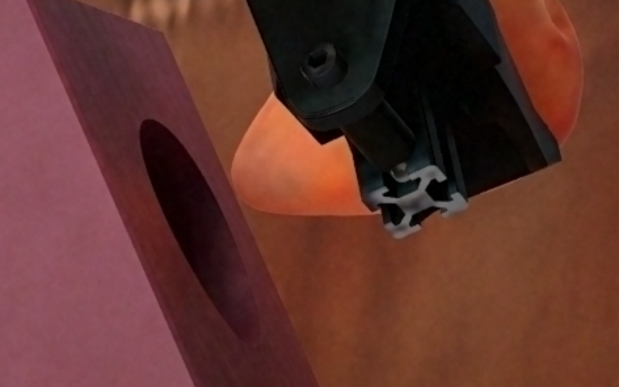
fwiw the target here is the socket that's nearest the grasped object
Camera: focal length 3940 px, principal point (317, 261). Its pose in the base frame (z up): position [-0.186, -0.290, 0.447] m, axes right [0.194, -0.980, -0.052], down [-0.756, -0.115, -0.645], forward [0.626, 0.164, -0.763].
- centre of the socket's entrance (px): (201, 229)
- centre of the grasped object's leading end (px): (237, 190)
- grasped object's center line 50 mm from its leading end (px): (542, 25)
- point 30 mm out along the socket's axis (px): (391, 137)
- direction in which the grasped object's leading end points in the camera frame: [-0.84, 0.44, 0.31]
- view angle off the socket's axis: 78 degrees
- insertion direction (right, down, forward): [-0.89, 0.42, 0.19]
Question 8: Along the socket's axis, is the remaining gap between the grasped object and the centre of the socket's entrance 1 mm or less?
no
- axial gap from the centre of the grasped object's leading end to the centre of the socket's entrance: 7 mm
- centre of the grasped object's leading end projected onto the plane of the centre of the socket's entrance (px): (195, 210)
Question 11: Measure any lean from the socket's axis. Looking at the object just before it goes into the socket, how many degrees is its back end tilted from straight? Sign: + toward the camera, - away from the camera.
+7°
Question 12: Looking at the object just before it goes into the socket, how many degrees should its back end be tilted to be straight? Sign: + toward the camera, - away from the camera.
-7°
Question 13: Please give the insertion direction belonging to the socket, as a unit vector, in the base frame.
[-0.37, 0.85, -0.37]
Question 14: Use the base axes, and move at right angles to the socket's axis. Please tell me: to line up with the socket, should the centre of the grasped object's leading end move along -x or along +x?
-x
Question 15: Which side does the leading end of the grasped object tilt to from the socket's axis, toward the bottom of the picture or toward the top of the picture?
down
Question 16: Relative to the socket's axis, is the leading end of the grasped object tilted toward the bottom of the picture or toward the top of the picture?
down
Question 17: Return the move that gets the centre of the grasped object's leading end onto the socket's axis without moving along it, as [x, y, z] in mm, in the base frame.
[-3.0, -1.4, -0.3]
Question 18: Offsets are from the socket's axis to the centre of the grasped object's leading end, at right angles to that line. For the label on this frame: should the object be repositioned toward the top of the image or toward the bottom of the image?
Bottom
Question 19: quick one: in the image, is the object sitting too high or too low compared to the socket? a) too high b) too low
a
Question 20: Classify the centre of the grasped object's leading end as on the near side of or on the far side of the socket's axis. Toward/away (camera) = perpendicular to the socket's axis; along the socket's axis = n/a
far side
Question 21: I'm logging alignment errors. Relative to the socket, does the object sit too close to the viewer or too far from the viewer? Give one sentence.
It sits too far from the viewer.
